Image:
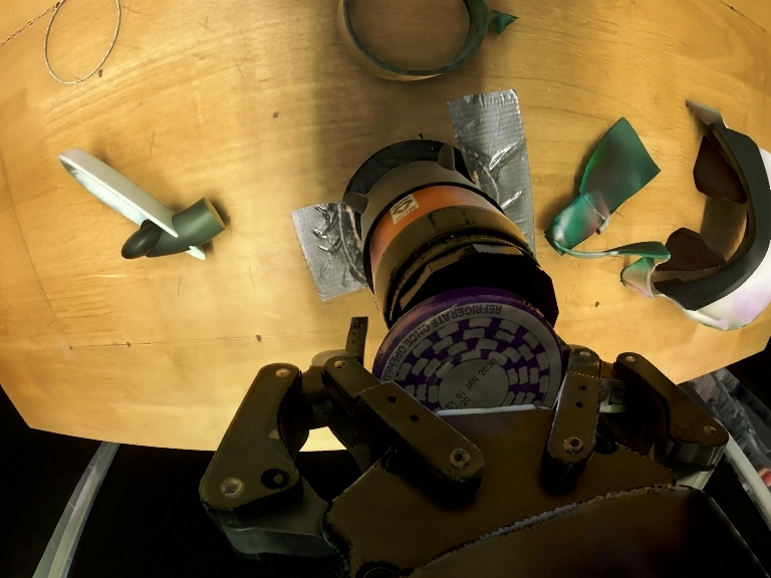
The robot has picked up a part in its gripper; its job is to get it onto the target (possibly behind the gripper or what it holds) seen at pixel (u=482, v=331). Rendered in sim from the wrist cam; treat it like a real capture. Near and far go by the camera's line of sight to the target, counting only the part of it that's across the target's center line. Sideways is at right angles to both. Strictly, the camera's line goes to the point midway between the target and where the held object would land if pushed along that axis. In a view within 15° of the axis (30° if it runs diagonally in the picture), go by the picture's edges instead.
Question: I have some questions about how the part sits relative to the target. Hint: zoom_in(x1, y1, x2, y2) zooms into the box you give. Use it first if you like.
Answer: zoom_in(350, 140, 690, 480)
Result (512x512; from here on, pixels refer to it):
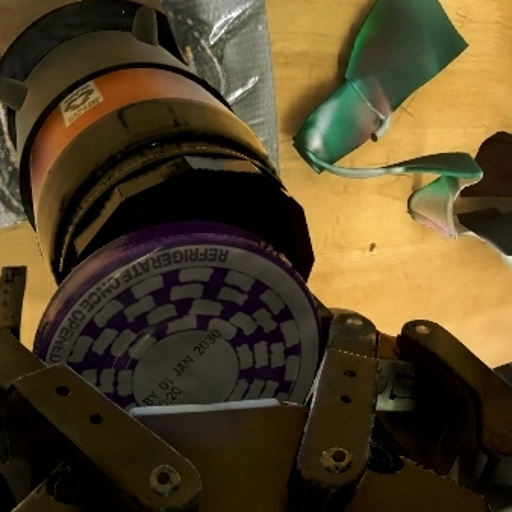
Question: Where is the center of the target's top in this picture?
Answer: (199, 287)
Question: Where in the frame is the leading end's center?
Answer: (178, 359)
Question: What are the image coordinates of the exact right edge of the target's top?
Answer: (311, 233)
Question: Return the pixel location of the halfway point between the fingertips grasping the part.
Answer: (141, 284)
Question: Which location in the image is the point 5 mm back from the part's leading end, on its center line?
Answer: (183, 371)
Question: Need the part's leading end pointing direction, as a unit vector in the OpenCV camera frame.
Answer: [-0.02, -0.29, 0.96]
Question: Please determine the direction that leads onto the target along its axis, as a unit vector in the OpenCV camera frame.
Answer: [-0.07, -0.47, 0.88]
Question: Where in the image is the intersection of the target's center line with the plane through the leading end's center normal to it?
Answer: (211, 310)
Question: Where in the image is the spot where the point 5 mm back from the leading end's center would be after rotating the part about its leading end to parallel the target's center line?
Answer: (183, 374)
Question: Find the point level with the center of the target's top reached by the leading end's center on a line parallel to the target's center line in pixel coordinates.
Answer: (169, 335)
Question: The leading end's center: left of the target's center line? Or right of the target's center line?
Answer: left
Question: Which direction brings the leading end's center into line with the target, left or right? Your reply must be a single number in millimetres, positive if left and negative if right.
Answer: -11.1
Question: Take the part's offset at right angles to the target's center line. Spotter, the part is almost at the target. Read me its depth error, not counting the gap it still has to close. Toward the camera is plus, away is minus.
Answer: -9.7 mm
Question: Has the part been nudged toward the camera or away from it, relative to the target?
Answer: Away from it
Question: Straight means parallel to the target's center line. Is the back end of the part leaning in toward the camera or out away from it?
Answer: toward
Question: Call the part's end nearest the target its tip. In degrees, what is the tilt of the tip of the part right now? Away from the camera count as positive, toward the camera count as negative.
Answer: +11°
